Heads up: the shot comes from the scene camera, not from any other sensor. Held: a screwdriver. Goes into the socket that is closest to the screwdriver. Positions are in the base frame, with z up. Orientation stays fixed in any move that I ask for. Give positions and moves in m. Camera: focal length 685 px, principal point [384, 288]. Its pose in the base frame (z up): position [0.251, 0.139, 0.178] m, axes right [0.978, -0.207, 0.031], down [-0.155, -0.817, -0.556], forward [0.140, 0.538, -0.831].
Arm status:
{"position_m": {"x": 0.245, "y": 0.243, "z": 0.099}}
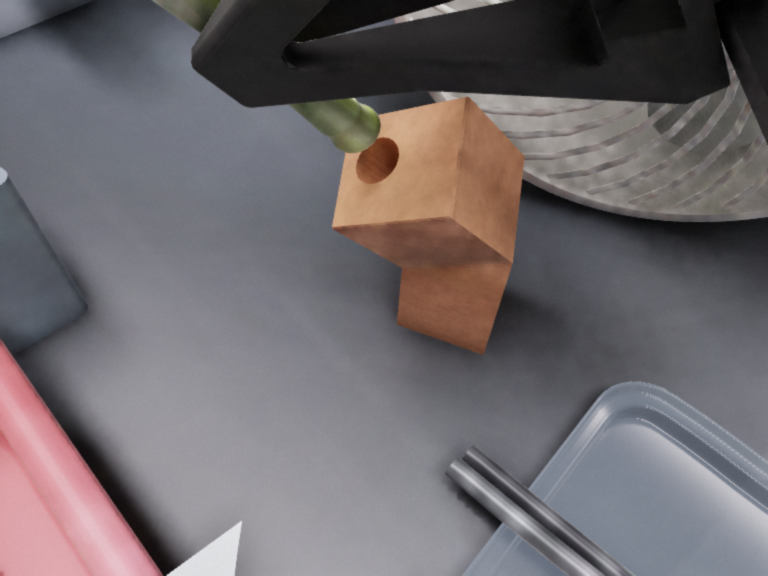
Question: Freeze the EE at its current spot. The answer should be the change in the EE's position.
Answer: {"x": 0.000, "y": 0.000, "z": 0.000}
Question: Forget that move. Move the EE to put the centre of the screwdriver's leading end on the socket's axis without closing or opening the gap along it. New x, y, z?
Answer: {"x": 0.242, "y": 0.245, "z": 0.097}
